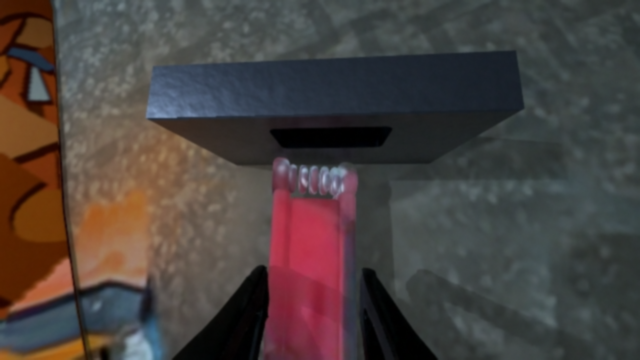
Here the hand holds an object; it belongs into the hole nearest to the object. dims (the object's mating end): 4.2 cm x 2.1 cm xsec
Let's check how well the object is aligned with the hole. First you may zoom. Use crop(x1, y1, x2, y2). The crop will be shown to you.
crop(220, 10, 570, 360)
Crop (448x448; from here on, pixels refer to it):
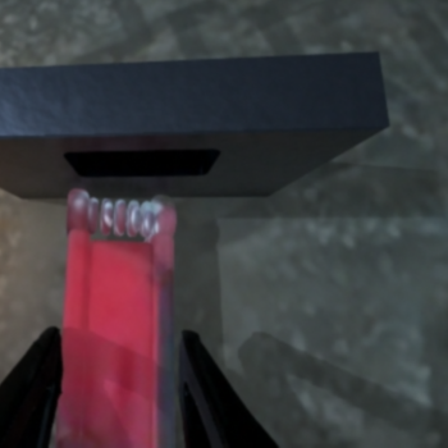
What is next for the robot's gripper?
Roll the object 15 degrees counterclockwise, as seen from its tail end. Move the object 7 mm right and 29 mm closer to the camera. Then guide it straight in.
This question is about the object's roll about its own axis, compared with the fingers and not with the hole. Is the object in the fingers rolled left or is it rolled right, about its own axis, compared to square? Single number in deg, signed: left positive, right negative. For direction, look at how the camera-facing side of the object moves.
-11
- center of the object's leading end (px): (120, 192)
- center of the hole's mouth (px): (141, 165)
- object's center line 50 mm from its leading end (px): (117, 320)
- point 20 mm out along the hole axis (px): (141, 228)
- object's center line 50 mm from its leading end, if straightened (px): (119, 319)
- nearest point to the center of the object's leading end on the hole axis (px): (141, 170)
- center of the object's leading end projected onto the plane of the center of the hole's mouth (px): (120, 188)
